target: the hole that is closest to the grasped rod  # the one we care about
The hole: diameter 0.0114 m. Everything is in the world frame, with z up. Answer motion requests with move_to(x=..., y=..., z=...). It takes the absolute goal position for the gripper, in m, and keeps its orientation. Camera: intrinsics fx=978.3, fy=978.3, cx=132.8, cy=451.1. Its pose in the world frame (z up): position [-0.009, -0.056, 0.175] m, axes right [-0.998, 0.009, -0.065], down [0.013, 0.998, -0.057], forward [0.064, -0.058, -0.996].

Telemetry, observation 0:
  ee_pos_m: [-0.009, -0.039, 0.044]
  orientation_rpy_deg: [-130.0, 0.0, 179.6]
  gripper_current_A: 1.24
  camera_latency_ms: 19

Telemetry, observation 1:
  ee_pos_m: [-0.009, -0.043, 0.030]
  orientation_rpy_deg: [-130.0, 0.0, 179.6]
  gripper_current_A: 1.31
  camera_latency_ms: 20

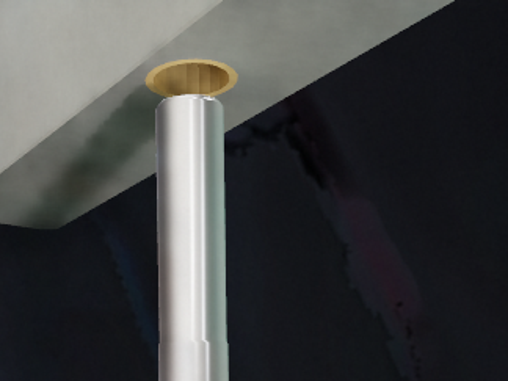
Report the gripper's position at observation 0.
[-0.009, -0.039, 0.044]
